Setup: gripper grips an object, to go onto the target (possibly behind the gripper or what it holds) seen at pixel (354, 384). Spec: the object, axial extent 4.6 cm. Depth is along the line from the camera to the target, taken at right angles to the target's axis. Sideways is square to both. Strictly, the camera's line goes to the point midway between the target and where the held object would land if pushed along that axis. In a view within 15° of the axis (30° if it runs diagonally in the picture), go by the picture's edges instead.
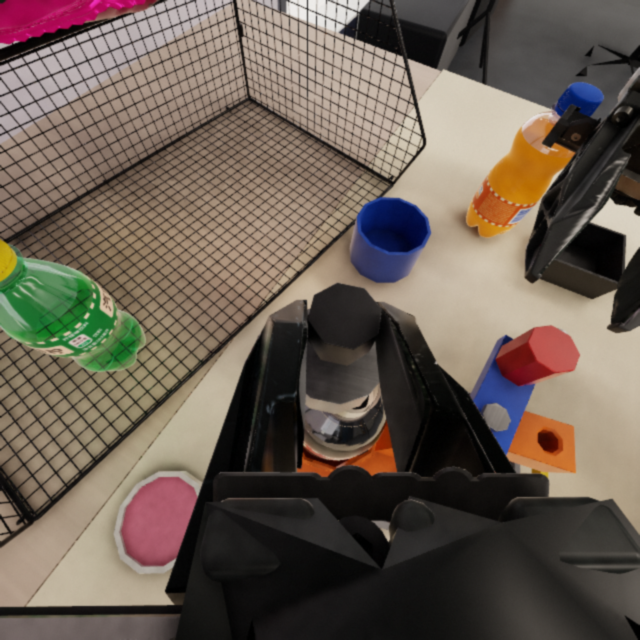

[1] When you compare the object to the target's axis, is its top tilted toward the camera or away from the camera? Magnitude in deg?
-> 1° away

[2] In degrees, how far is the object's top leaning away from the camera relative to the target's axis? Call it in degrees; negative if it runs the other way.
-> 1

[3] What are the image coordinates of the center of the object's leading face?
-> (331, 365)

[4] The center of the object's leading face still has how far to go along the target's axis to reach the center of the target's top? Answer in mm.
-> 11.6 mm

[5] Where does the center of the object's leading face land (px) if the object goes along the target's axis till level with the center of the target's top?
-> (329, 372)

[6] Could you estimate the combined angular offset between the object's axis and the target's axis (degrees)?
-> 2
